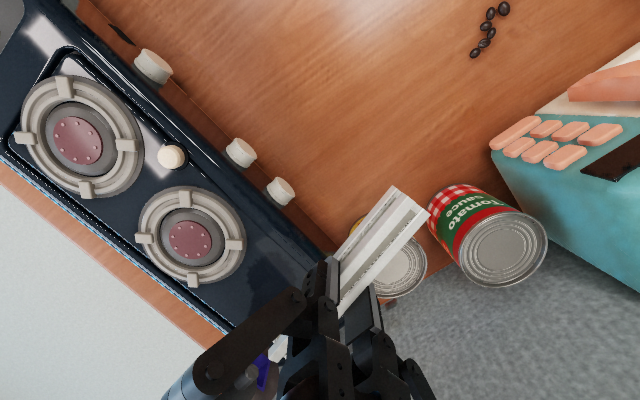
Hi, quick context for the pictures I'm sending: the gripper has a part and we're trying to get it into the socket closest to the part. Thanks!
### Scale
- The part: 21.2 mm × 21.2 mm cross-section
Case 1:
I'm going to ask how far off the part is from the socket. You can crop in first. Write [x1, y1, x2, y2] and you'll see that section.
[210, 270, 340, 400]
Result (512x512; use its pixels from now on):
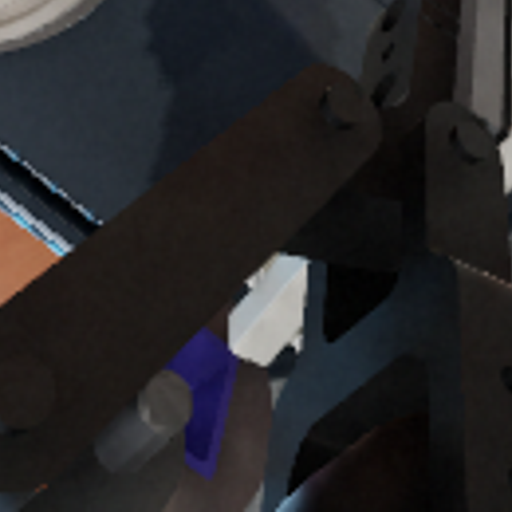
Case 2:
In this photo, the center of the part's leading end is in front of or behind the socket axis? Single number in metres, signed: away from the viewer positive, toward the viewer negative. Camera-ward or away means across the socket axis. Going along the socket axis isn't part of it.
-0.0084
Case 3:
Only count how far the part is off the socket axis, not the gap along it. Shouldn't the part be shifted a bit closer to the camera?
No
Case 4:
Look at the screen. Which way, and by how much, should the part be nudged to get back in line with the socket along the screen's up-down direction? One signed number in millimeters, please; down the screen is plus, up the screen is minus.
-2.9 mm
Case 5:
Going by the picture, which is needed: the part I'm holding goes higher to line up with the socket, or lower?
higher
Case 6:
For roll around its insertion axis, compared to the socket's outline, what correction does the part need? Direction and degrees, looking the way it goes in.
Clockwise 11°
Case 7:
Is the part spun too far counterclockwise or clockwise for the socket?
Counterclockwise
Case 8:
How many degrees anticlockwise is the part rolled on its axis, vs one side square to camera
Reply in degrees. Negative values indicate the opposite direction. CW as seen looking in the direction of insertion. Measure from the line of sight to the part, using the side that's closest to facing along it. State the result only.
35
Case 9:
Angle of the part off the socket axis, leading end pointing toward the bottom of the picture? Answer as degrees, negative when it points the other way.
11
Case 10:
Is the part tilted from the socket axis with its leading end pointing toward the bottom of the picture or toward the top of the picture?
Down
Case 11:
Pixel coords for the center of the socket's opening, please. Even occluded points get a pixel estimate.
(175, 375)
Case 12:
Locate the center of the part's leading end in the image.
(279, 318)
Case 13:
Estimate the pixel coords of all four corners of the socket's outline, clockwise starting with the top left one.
(147, 292), (230, 358), (205, 465), (112, 394)
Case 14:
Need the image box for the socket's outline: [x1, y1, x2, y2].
[112, 292, 230, 465]
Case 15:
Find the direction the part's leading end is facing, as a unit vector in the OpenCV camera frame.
[-0.61, 0.77, 0.17]
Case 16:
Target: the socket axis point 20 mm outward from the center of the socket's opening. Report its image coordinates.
(249, 319)
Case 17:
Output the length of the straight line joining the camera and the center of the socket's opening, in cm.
24.5 cm
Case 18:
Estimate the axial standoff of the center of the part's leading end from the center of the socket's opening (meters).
0.0321
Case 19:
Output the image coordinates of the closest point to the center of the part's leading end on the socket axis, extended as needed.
(295, 285)
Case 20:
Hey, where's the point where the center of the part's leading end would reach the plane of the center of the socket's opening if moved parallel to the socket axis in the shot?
(155, 411)
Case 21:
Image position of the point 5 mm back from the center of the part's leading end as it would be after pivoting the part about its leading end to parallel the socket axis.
(300, 303)
